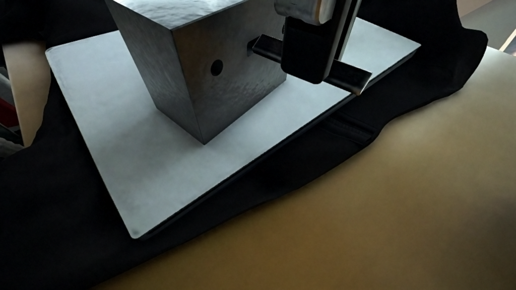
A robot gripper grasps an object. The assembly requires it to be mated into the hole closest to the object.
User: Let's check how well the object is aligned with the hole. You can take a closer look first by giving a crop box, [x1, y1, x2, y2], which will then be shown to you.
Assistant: [200, 0, 300, 100]
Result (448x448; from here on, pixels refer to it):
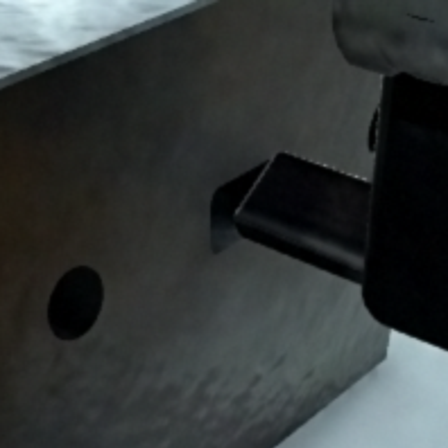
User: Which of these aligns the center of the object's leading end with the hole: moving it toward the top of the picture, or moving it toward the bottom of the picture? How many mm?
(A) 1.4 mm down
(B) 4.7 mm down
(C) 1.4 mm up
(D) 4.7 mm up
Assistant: A
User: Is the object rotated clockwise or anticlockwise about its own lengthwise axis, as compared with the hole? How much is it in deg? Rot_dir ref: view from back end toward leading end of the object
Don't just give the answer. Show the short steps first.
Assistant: Across its leading end, its midline runs from (233, 228) to (281, 156)
Matched to the hole, that would run from (229, 209) to (284, 176)
So it's rolled about 29° anticlockwise
Answer: 29° anticlockwise
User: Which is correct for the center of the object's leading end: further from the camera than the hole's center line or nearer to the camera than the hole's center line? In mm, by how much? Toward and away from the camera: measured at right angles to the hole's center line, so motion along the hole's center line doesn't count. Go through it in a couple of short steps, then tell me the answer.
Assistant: Leading end at (257, 192), hole at (250, 203)
Gap along the axis ≈ 1.9 mm
Pushed straight in, it lands at (245, 186)
Its miss has a component of 10.2 px nearer to the camera
Scale that way ≈ 4.74 px/mm
Offset = 10.2 / 4.74 = 2.2 mm
Answer: 2.2 mm nearer
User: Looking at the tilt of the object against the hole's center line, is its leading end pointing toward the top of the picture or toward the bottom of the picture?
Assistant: Down
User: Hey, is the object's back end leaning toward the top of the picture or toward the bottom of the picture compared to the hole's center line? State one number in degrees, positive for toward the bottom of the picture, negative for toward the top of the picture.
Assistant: -2
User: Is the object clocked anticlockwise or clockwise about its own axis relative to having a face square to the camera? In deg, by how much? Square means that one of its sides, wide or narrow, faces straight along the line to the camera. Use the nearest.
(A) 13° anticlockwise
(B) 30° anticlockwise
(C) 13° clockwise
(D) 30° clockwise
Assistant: D
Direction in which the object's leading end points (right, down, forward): [-0.78, -0.49, 0.39]
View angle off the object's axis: 56°
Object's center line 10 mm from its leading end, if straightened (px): (325, 222)
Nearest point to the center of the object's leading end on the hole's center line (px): (262, 208)
